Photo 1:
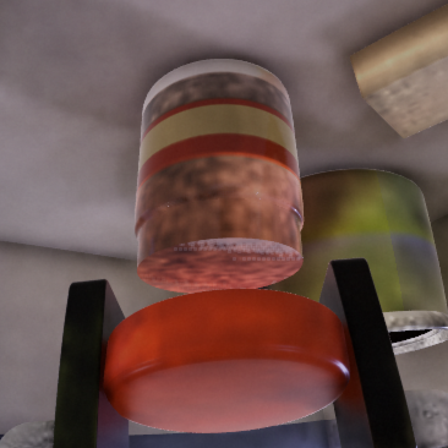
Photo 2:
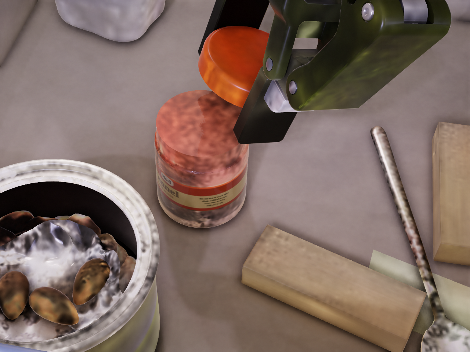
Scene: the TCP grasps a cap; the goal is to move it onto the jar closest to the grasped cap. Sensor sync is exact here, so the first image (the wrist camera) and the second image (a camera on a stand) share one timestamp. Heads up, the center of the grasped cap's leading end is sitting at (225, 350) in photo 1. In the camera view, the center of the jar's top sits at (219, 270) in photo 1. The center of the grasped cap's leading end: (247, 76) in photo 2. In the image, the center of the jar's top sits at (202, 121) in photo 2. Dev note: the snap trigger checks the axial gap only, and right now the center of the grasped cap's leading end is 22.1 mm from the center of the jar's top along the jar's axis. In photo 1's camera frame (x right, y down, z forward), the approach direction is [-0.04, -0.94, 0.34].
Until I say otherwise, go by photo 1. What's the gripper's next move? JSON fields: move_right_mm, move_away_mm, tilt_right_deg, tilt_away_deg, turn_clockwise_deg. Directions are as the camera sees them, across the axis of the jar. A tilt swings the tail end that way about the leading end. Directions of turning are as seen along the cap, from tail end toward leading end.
{"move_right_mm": -0.2, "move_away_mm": 19.9, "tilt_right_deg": -1, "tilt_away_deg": 16, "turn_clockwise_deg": 0}
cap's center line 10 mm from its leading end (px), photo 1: (229, 402)
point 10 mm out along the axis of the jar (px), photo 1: (222, 311)
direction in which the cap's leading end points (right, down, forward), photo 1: [-0.04, -0.81, 0.59]
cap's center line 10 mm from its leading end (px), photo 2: (255, 58)
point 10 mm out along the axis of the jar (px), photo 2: (202, 106)
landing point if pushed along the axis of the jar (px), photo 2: (245, 112)
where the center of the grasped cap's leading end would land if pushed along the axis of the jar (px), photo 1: (219, 238)
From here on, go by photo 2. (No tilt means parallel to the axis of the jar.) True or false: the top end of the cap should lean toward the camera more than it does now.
True
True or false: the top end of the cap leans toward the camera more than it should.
False
